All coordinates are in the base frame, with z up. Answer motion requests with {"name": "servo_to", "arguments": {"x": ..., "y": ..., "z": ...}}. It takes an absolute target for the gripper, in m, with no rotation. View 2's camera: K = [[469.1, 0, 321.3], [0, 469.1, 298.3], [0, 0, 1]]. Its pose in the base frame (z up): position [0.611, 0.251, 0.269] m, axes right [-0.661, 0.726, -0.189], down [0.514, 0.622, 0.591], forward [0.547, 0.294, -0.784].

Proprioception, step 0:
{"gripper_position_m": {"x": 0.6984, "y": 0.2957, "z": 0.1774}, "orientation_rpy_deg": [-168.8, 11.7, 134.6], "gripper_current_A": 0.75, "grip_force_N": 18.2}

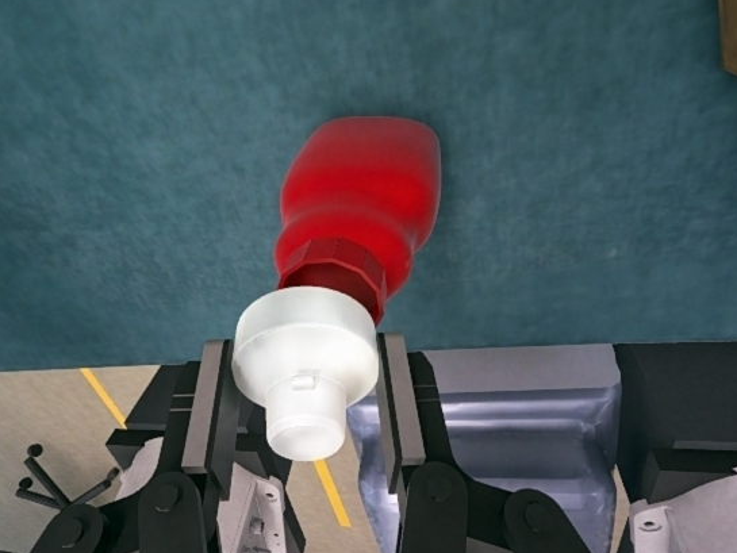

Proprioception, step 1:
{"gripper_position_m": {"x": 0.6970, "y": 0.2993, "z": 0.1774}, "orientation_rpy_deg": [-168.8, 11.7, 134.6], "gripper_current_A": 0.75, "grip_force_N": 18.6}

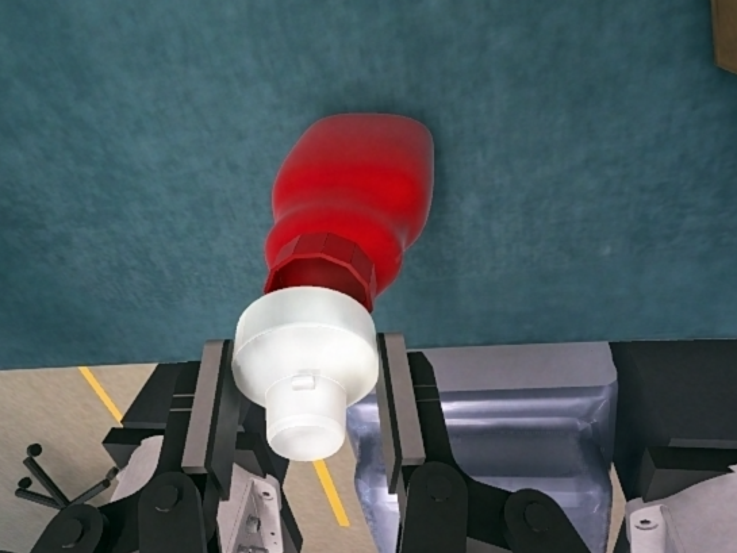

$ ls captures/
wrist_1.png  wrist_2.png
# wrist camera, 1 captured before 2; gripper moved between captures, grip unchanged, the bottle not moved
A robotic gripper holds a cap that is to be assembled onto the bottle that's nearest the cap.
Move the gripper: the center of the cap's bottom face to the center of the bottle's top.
{"name": "servo_to", "arguments": {"x": 0.6944, "y": 0.2979, "z": 0.1632}}
